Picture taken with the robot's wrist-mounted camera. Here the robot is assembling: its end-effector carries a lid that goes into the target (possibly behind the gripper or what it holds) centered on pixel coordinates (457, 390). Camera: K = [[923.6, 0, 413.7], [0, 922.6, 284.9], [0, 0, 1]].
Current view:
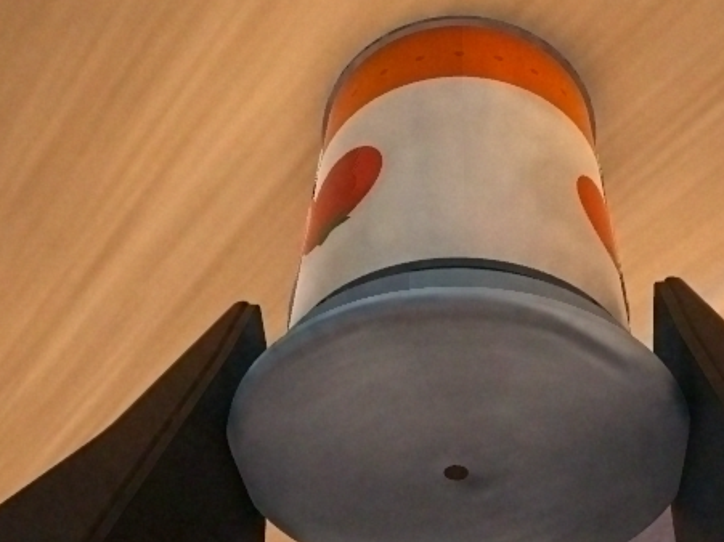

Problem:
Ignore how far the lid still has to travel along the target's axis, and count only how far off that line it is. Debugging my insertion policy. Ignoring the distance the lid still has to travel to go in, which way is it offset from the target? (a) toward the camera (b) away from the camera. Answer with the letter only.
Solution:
a
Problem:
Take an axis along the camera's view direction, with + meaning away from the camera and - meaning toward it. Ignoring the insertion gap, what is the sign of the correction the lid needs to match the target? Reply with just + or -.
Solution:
+
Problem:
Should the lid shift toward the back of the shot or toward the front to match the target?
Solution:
Toward the back
